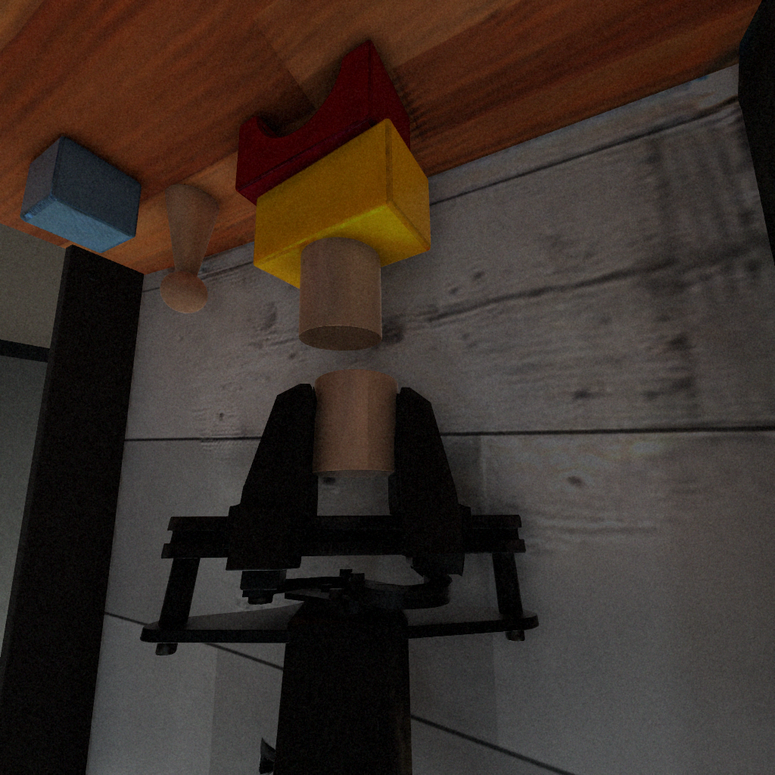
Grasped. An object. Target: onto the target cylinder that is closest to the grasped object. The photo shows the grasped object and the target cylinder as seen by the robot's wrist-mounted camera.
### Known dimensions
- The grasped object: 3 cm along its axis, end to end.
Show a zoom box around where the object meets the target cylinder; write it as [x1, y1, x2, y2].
[250, 300, 480, 530]
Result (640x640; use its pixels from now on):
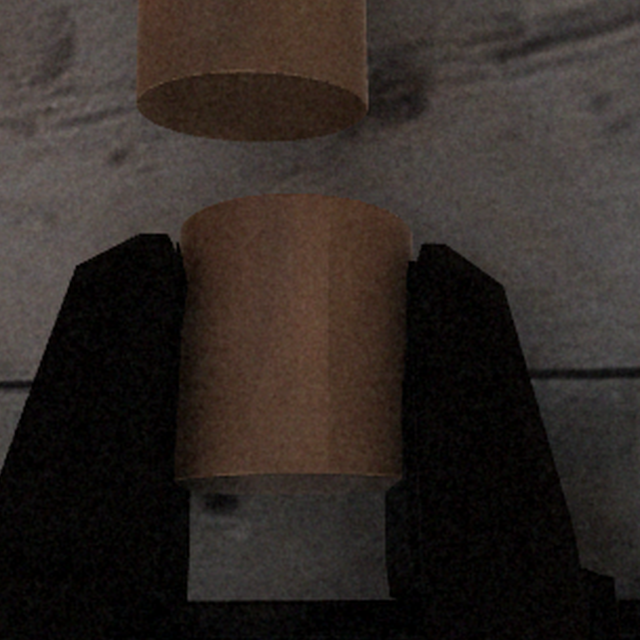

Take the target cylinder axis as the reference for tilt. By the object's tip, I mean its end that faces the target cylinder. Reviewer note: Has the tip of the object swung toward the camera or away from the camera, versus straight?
The tip has swung 10.0° away from the camera.

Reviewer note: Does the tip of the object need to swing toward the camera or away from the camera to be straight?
The tip needs to swing 10.0° toward the camera.

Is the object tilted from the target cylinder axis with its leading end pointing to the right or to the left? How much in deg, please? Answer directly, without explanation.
right, 0.9 degrees

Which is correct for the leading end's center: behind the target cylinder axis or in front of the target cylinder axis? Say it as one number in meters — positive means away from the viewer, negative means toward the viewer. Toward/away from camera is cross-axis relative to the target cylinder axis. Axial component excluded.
0.0021

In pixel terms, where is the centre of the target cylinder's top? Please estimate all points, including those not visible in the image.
(253, 112)

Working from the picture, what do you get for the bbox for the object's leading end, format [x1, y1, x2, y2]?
[179, 192, 412, 271]

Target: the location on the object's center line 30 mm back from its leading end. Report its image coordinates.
(293, 483)

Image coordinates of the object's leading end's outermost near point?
(301, 192)

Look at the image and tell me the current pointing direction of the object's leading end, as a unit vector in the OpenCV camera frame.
[-0.02, -0.94, 0.33]

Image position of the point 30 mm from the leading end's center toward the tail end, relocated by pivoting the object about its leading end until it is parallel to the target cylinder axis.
(296, 482)

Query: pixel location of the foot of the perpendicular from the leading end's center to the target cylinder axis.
(252, 233)

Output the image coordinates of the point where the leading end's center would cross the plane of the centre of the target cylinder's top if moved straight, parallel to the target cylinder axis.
(297, 118)
